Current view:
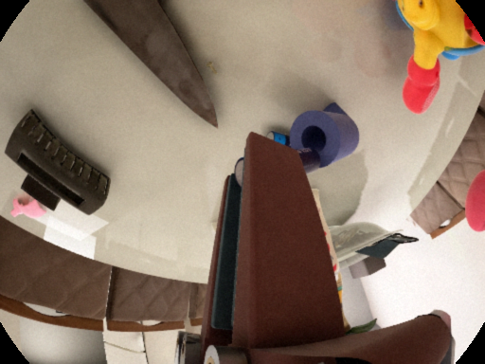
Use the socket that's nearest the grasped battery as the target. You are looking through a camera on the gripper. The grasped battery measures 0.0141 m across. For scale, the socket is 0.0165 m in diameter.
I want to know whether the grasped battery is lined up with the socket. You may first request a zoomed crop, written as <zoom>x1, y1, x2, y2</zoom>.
<zoom>260, 100, 360, 200</zoom>
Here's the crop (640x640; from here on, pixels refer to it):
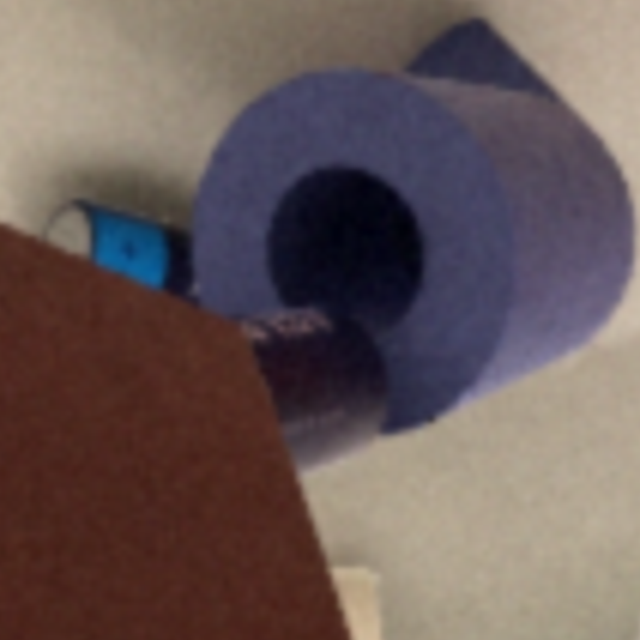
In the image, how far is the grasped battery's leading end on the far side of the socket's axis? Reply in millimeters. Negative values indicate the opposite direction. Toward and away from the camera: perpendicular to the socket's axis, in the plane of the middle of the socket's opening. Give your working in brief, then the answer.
Leading end at [322, 385], socket at [342, 254]
Gap along the axis ≈ 7.3 mm
Pushed straight in, it lands at [357, 373]
Its miss has a component of 16.6 px to the far side
Scale that way ≈ 9.4 px/mm
Offset = 16.6 / 9.4 = 1.8 mm
Answer: 1.8
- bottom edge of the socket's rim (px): [366, 341]
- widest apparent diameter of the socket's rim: 179 px
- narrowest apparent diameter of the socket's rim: 155 px
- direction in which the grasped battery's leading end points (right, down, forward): [0.76, -0.20, 0.62]
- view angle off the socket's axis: 27 degrees
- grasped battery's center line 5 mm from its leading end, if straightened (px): [295, 395]
